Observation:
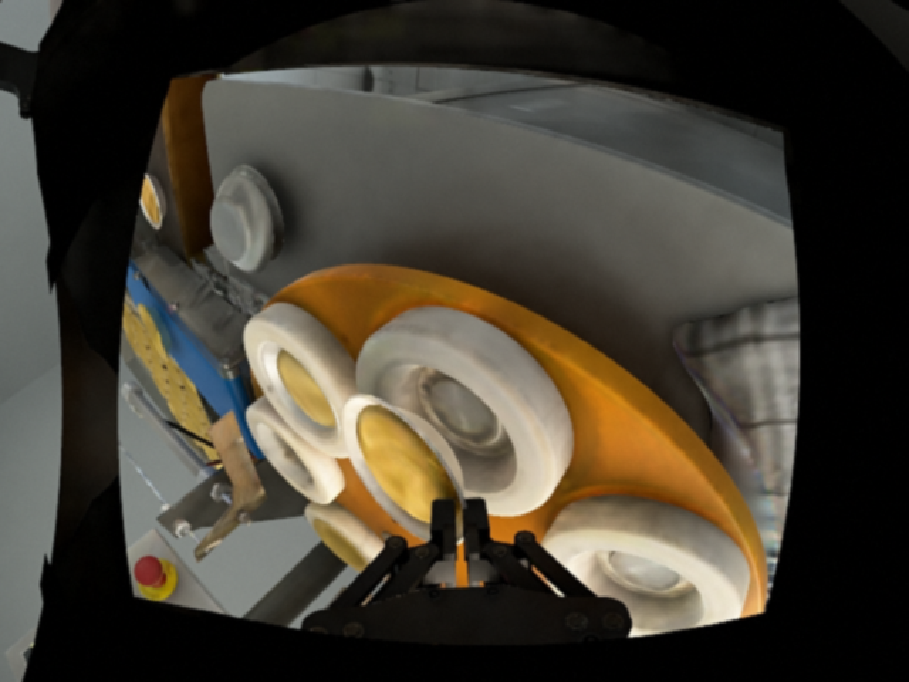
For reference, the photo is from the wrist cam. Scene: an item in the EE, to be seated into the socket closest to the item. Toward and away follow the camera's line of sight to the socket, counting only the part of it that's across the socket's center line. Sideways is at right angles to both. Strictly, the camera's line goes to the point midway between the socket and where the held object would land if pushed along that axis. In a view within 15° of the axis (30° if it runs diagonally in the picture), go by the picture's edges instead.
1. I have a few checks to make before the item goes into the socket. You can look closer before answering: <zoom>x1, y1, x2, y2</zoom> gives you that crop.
<zoom>280, 250, 570, 540</zoom>
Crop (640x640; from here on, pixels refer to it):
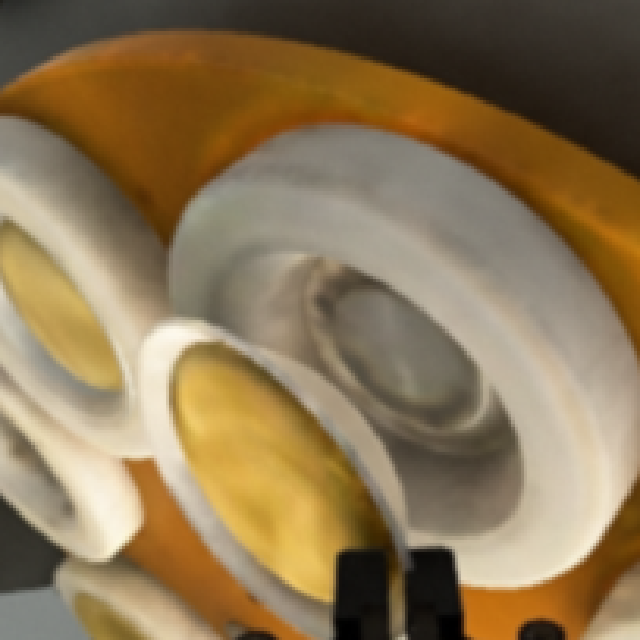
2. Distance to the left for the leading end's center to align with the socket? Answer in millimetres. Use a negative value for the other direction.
-0.3
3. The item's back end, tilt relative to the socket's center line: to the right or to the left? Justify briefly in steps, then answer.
Leading end at [314, 457]
10 mm back along its center line: [277, 485]
If it were straight, that would be at [282, 490]
The difference has a component of 7.0 px to the left
At about 5.31 px/mm, that's 7.0 / 5.31 = 1.3 mm
Its back end leans asin(1.3 / 10) = 7° that way, so its leading end points to the right
Answer: Left
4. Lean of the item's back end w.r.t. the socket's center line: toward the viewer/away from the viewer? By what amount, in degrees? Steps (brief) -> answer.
Leading end at [314, 457]
10 mm back along its center line: [277, 485]
If it were straight, that would be at [282, 490]
The difference has a component of 0.3 px toward the viewer
At about 2.26 px/mm, that's 0.3 / 2.26 = 0.1 mm
Its back end leans asin(0.1 / 10) = 1° that way, so its leading end points away from the viewer
Answer: Toward, 1°
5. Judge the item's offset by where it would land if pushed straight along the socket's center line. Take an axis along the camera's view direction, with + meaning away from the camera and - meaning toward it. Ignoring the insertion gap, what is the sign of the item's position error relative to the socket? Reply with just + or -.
+
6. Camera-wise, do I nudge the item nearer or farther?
nearer
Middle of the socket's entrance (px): [364, 407]
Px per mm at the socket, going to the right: 5.1
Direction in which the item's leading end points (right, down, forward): [0.66, -0.39, 0.64]
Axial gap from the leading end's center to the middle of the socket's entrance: 12.0 mm
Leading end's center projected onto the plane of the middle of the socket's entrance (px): [351, 419]
